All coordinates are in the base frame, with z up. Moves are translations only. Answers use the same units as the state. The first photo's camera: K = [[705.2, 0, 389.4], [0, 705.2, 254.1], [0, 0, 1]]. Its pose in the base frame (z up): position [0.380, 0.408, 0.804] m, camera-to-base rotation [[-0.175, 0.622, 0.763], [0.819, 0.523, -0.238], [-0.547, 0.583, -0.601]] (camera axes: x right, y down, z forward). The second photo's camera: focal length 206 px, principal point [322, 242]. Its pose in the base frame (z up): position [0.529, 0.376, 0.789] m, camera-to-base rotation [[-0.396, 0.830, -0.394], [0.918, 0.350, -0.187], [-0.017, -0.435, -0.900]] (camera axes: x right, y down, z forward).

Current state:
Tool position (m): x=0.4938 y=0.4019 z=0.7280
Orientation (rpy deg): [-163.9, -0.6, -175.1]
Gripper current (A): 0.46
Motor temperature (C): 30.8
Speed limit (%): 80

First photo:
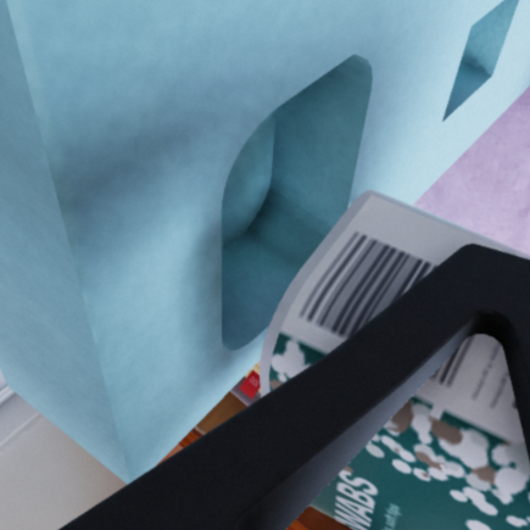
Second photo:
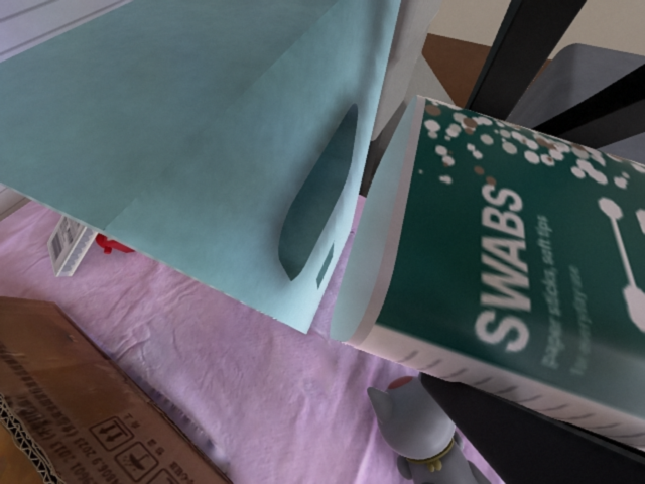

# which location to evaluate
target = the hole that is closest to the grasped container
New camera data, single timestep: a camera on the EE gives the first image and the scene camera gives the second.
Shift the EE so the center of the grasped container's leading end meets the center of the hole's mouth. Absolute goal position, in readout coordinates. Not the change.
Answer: x=0.4813 y=0.3837 z=0.7150
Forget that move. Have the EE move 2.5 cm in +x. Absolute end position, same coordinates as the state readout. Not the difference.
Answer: x=0.5188 y=0.4019 z=0.7280
